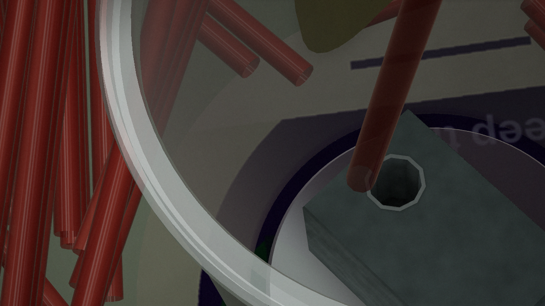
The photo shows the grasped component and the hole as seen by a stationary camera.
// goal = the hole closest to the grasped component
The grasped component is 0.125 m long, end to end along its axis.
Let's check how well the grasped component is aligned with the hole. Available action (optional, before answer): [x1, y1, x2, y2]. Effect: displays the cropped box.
[260, 60, 480, 280]
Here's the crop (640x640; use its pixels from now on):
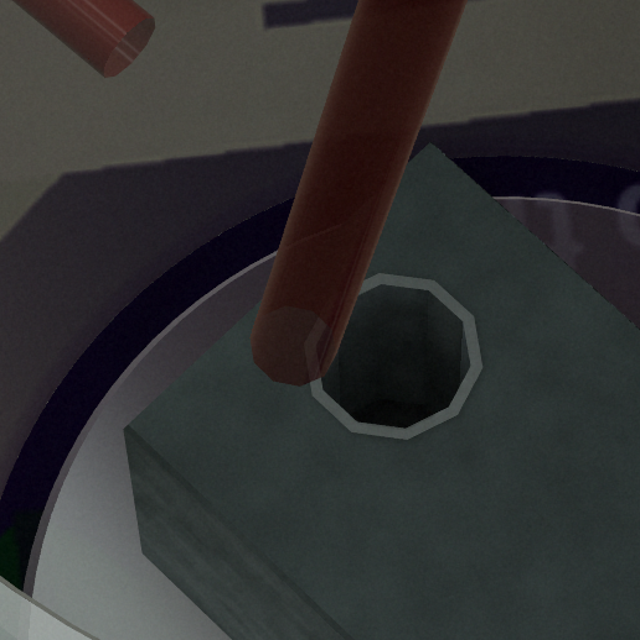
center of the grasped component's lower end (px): (293, 345)
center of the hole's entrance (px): (393, 355)
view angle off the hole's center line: 20°
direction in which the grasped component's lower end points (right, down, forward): [-0.08, 0.40, 0.91]
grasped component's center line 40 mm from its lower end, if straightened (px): (282, 96)
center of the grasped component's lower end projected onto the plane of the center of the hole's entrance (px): (293, 355)
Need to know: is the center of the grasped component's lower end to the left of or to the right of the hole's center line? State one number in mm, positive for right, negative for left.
-6
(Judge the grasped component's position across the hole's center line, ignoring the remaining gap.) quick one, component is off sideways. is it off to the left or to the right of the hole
to the left
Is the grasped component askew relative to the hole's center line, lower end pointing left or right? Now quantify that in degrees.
left, 9°
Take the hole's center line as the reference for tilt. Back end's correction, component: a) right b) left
b
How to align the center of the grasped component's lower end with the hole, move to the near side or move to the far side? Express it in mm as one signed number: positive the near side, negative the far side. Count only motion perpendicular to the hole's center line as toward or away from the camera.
0
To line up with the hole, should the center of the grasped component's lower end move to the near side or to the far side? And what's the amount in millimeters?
0 mm
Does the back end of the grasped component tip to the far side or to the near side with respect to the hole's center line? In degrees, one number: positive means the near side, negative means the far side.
-3
